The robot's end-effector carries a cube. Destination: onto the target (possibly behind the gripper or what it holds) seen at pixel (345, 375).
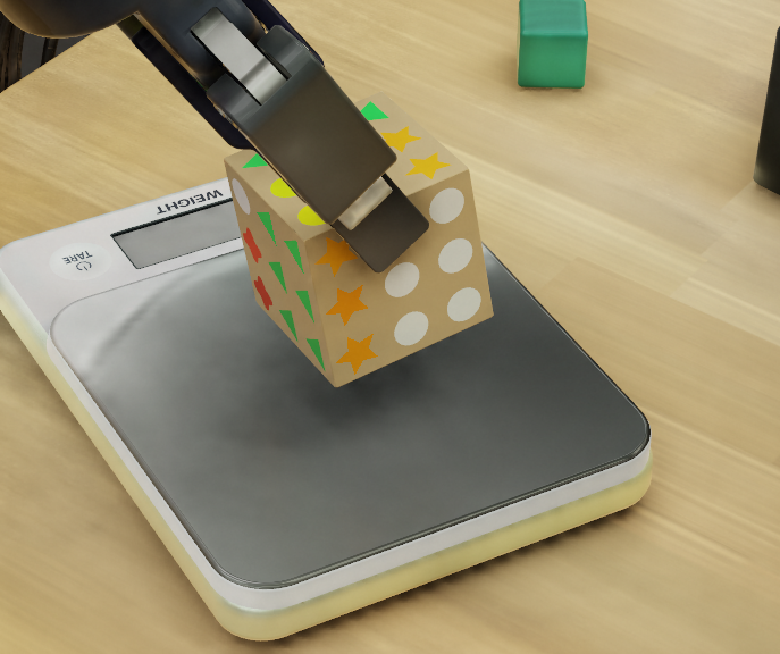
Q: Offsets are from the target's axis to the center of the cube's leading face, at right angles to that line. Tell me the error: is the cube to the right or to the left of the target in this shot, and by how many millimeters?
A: To the right, 8.7 millimeters
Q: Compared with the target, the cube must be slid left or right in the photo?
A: Left
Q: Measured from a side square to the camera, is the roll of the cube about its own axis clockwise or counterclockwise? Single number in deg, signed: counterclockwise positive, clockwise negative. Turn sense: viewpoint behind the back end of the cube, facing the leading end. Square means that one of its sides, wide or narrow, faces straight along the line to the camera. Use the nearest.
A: +21
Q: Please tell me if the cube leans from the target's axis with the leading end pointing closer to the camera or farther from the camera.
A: Closer
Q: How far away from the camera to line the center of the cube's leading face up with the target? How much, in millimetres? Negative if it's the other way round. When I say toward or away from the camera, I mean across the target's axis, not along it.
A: +0.2
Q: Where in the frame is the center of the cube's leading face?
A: (373, 309)
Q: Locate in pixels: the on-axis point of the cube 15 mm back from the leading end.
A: (365, 271)
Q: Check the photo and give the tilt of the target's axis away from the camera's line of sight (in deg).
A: 50°
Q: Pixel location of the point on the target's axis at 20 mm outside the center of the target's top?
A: (345, 326)
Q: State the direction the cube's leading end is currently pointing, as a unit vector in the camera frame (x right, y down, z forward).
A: [0.14, 0.79, 0.60]
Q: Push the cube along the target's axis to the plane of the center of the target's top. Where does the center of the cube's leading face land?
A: (372, 376)
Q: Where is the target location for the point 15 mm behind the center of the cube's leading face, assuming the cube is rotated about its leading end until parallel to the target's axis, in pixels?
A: (374, 271)
